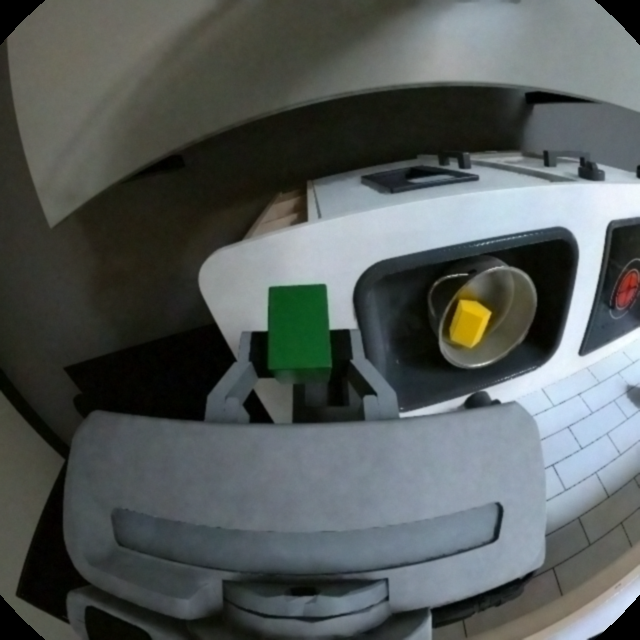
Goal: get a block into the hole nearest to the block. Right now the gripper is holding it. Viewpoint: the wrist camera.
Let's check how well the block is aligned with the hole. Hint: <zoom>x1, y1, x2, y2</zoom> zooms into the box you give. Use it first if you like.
<zoom>150, 210, 380, 440</zoom>
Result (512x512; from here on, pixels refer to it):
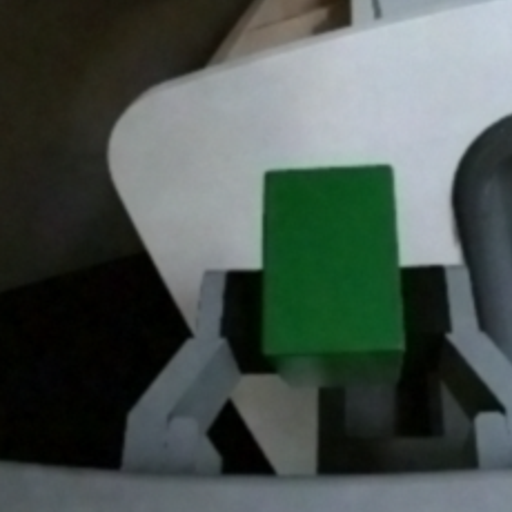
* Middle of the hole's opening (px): (393, 374)
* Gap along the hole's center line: 38.2 mm
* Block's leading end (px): (340, 309)
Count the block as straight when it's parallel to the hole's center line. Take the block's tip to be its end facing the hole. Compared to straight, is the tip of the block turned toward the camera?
No
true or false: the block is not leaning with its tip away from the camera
false
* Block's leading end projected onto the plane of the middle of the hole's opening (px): (337, 378)
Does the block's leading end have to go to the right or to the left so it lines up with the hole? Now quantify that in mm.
15.9 mm right
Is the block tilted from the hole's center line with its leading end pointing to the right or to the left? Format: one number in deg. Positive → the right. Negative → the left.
3
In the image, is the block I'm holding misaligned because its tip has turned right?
Yes
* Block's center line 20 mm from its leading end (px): (335, 283)
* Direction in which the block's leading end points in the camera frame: [0.00, 0.37, 0.93]
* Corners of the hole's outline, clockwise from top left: (345, 316), (434, 317), (444, 436), (345, 437)
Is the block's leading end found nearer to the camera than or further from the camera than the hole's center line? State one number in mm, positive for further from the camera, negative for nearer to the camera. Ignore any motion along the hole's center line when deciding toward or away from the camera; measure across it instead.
-3.8
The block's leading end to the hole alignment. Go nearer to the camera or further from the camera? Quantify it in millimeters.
3.8 mm further
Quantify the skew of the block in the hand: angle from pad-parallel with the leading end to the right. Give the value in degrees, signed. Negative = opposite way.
1
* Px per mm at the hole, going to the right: 3.4
